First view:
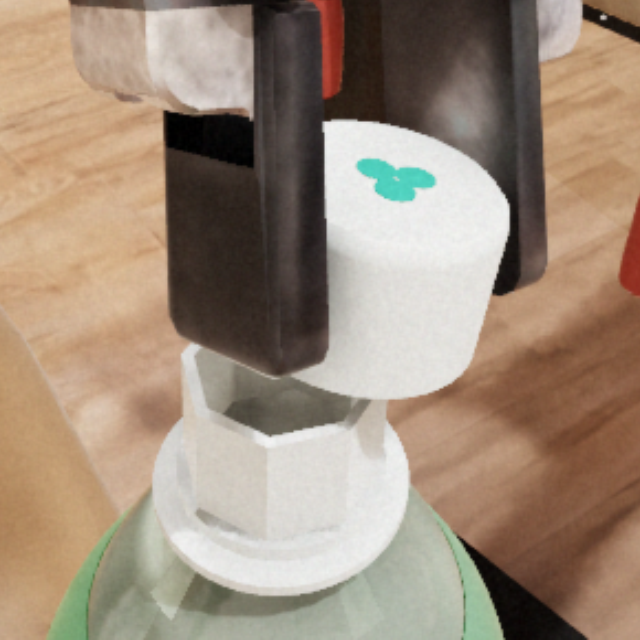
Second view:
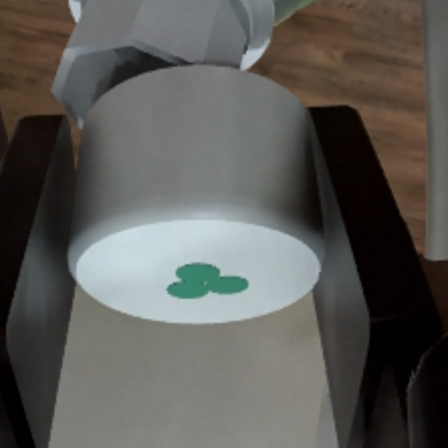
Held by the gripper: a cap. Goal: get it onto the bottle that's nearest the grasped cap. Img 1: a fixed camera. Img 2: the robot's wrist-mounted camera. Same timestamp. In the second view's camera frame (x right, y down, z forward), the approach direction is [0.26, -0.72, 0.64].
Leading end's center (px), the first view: (353, 314)
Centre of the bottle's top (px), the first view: (285, 363)
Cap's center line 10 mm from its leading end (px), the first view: (371, 243)
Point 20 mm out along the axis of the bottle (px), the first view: (287, 230)
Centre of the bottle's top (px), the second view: (137, 104)
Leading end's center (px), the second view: (197, 145)
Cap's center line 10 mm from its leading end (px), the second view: (198, 212)
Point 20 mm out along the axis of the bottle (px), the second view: (92, 233)
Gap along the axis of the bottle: 0.004 m
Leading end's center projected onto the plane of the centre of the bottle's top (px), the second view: (203, 122)
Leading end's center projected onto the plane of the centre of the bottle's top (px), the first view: (352, 338)

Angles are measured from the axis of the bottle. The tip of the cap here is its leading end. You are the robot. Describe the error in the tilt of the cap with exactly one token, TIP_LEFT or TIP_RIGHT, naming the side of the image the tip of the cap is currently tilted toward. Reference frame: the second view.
TIP_LEFT

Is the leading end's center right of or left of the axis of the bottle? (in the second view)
Right

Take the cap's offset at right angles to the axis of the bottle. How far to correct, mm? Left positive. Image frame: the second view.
9 mm

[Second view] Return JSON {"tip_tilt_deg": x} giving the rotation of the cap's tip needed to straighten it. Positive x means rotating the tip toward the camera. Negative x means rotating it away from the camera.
{"tip_tilt_deg": 3}

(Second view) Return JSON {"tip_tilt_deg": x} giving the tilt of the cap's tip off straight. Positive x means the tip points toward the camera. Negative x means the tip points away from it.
{"tip_tilt_deg": -3}

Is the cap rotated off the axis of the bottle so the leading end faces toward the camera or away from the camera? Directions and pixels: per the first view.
Toward

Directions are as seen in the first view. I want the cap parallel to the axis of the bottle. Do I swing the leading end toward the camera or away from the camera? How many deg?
8 deg away

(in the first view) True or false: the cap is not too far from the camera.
False

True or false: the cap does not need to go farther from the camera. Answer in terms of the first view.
True
